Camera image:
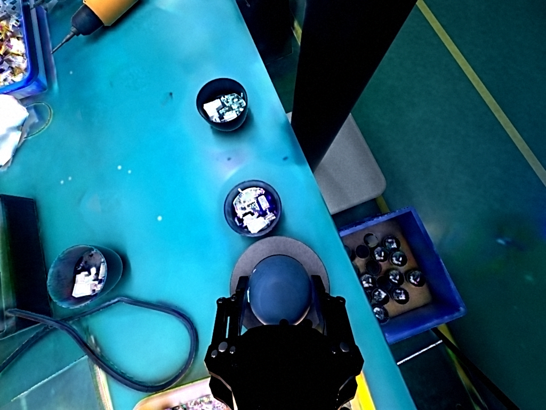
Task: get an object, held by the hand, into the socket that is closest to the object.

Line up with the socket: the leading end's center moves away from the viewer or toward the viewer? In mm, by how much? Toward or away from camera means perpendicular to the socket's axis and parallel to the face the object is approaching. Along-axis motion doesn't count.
1 mm away

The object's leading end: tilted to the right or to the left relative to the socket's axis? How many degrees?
1° left
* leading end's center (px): [279, 287]
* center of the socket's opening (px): [279, 287]
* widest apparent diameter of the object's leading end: 65 px
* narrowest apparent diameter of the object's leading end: 62 px
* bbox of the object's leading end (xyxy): [248, 255, 310, 320]
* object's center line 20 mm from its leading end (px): [280, 295]
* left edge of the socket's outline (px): [247, 287]

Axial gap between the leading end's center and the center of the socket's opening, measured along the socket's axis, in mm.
Can't tell exactly at this size: probably 0 to 11 mm. A closer look would settle it.
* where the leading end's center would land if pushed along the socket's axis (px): [279, 285]
